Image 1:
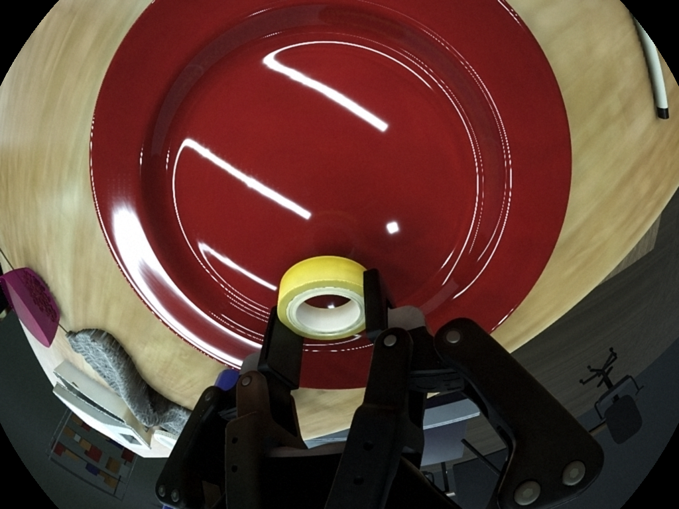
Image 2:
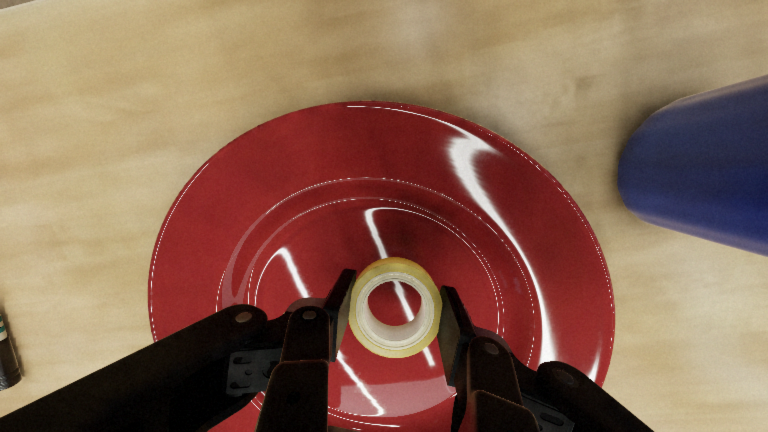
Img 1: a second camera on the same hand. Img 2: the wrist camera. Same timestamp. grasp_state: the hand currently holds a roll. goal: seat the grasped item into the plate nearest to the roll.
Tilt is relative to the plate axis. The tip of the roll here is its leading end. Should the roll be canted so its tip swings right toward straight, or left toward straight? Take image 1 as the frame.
Right
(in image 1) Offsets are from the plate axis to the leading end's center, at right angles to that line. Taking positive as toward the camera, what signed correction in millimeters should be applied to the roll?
+32.8 mm
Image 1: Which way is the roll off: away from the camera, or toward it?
away
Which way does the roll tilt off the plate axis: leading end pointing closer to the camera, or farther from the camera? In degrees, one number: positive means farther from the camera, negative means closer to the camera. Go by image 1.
-8.9
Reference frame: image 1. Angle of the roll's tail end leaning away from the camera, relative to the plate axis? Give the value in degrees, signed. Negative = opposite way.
8.9
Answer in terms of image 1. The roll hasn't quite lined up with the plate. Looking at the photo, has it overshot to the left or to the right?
It has overshot to the right.
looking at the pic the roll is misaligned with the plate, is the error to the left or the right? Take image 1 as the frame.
to the right
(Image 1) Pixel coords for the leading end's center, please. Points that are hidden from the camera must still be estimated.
[326, 290]
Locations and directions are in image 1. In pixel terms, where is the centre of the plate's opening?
[310, 217]
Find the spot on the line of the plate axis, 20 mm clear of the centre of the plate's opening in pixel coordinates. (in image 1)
[303, 238]
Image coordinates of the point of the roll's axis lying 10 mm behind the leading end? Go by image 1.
[327, 306]
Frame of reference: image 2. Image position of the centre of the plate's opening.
[368, 341]
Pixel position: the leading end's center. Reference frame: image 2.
[394, 299]
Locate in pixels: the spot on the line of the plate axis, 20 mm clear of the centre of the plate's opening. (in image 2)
[363, 370]
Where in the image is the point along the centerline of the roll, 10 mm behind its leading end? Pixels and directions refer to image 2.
[394, 307]
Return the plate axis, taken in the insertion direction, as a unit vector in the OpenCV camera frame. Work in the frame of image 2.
[0.07, -0.21, 0.98]
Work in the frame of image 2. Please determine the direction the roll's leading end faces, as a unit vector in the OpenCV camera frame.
[0.03, -0.02, 1.00]
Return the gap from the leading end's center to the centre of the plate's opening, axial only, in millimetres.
6.3 mm
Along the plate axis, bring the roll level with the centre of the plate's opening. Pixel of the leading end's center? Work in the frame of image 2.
[394, 292]
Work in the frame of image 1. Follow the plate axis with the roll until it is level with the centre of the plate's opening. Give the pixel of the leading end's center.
[327, 282]
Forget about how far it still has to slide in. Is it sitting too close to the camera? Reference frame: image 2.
Yes
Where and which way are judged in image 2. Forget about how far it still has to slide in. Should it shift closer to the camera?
No
